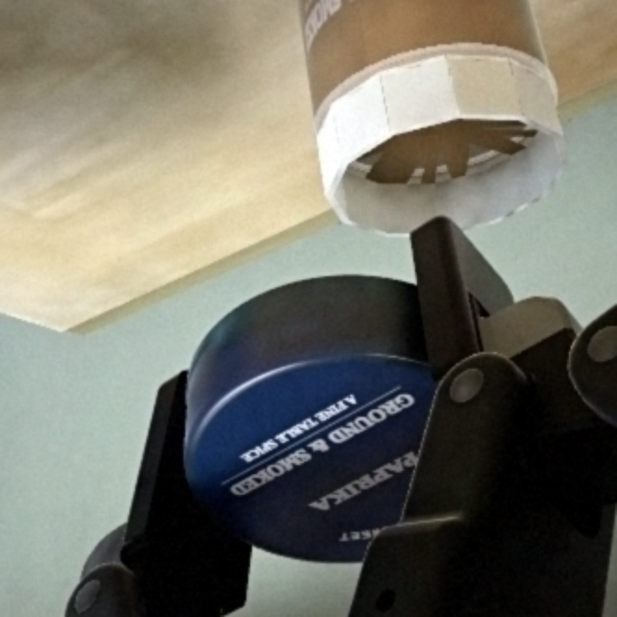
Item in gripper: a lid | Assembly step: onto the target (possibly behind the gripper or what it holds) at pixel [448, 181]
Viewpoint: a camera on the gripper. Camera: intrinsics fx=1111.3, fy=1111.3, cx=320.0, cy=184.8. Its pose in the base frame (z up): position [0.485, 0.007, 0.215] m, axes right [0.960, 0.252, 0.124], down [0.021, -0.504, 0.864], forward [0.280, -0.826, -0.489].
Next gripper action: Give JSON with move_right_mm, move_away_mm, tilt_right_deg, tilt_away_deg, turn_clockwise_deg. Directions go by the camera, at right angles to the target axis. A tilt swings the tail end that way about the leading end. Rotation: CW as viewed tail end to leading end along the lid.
{"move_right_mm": 24.1, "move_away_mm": 5.9, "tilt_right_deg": 2, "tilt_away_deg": 24, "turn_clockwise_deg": 0}
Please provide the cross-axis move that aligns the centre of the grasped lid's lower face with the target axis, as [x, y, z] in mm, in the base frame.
[24.6, 3.7, 0.0]
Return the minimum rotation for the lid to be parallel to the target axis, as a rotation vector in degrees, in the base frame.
[21, 11, 0]
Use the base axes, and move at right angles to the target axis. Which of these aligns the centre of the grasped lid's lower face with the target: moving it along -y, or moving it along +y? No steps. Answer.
+y
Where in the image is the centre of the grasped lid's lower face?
(344, 391)
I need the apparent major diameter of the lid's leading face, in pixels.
314
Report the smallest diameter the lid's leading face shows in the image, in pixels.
215
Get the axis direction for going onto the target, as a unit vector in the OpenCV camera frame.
[-0.12, -0.86, 0.49]
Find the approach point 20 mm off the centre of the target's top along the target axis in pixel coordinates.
(468, 278)
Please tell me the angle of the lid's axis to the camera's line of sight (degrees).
48
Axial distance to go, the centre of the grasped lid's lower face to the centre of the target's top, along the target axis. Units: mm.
38.7 mm
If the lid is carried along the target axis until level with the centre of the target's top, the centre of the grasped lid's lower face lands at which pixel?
(316, 188)
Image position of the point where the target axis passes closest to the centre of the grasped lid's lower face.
(489, 379)
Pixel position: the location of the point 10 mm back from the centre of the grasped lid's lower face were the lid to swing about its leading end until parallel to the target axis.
(352, 450)
